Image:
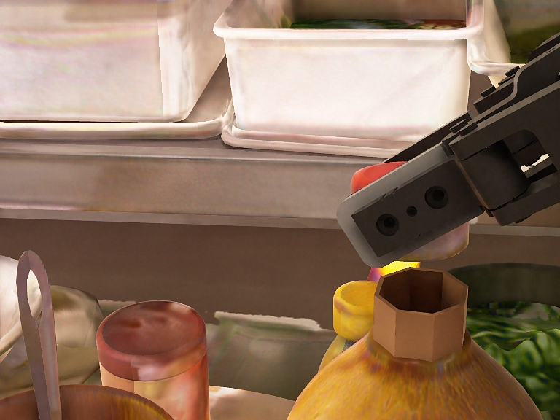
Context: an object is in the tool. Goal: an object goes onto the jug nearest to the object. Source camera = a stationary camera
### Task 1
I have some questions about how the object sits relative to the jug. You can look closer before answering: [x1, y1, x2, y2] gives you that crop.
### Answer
[270, 120, 510, 360]
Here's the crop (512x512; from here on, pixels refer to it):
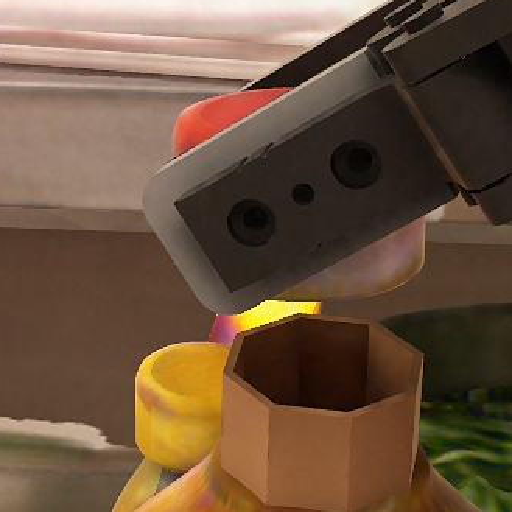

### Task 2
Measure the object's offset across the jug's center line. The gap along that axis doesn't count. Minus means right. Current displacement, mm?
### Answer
4.4 mm

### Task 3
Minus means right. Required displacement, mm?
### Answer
-4.4 mm

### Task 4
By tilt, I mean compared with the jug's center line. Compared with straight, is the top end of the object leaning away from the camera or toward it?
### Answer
Away

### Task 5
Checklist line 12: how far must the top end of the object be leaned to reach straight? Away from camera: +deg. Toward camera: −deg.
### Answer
-10°

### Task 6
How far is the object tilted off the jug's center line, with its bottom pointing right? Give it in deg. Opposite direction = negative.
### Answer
1

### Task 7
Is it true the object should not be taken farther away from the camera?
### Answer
No

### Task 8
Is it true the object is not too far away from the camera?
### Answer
Yes
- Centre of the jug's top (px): (324, 362)
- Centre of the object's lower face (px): (296, 262)
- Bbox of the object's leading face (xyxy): [172, 224, 423, 304]
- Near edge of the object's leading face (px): (294, 304)
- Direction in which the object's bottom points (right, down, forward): [0.02, 0.96, 0.29]
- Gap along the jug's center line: 18.3 mm
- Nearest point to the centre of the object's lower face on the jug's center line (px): (328, 253)
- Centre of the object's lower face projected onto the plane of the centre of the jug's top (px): (293, 371)
